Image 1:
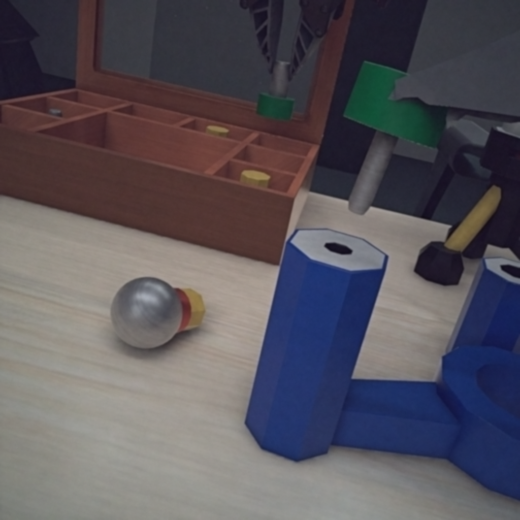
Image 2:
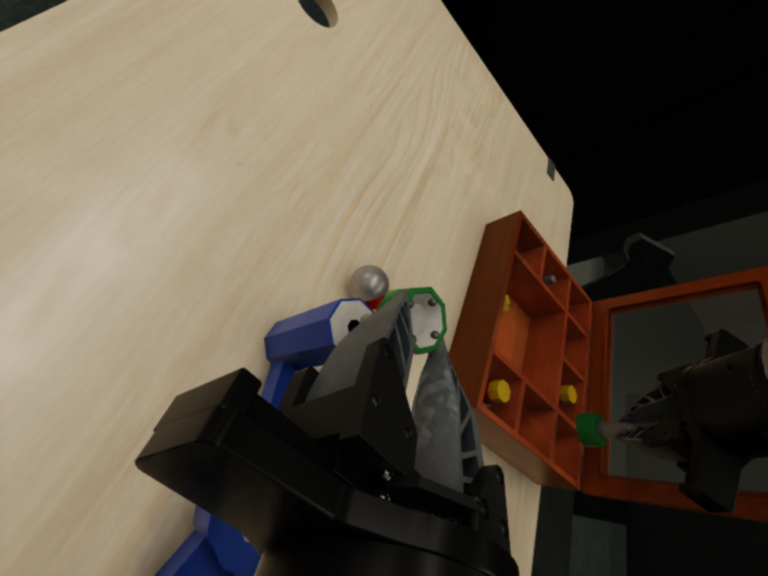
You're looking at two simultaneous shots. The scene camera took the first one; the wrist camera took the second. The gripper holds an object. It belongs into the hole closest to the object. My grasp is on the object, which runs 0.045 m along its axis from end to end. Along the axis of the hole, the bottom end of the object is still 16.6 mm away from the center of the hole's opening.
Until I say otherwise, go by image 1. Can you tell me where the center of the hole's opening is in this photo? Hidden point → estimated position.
(338, 248)
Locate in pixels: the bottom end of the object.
(355, 212)
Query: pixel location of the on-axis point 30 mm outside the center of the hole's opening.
(360, 168)
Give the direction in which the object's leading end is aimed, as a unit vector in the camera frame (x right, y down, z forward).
[-0.32, 0.89, 0.32]
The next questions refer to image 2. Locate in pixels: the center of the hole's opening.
(355, 328)
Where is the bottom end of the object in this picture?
(363, 320)
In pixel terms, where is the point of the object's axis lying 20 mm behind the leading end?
(388, 320)
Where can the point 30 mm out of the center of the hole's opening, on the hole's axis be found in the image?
(389, 320)
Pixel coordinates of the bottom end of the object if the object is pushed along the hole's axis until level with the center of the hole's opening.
(345, 325)
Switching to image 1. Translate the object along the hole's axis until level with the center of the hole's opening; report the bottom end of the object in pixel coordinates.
(343, 256)
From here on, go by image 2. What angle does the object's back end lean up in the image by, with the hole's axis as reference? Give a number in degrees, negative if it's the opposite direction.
-9
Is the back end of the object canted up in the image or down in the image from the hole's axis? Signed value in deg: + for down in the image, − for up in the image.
9
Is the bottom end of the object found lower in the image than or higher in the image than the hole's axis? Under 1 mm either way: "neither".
Higher
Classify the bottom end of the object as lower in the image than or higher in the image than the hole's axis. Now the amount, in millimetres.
3.1 mm higher
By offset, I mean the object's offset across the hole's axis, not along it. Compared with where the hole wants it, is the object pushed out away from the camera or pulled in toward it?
Pulled in
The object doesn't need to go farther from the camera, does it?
Yes, it does.
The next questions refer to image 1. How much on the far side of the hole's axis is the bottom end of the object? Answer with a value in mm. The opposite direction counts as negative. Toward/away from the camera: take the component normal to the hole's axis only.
-6.3
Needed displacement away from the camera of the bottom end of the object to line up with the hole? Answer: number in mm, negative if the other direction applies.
6.3
